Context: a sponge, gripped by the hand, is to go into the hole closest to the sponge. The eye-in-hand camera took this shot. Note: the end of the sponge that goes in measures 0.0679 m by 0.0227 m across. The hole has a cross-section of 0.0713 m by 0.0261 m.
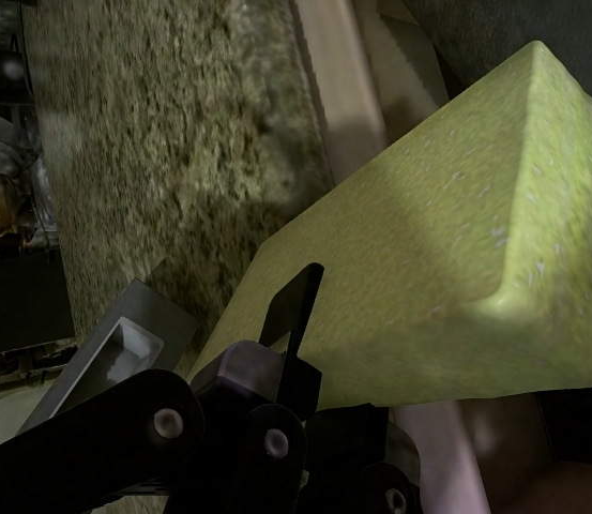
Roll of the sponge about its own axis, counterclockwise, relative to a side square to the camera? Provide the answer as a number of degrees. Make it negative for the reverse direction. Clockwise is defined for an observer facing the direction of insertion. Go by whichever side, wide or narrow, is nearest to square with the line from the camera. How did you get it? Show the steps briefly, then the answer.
Across its leading end, its midline runs from (222, 311) to (270, 343)
Square to the camera, that would run from (234, 300) to (259, 355)
So it's rolled about 35° counterclockwise
Final answer: 35
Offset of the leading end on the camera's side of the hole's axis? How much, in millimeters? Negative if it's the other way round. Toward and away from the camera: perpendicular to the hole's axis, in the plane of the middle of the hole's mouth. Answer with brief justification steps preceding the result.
Leading end at (247, 327), hole at (101, 393)
Gap along the axis ≈ 102.1 mm
Pushed straight in, it lands at (160, 366)
Its miss has a component of 64.6 px farther from the camera
Scale that way ≈ 2.02 px/mm
Offset = 64.6 / 2.02 = 32.0 mm
Final answer: -32.0
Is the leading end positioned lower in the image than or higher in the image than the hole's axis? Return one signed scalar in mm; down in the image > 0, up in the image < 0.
-1.0
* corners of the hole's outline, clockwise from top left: (120, 320), (161, 346), (80, 478), (27, 452)
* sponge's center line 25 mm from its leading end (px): (282, 311)
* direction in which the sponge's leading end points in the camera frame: [-0.53, 0.34, 0.78]
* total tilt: 1°
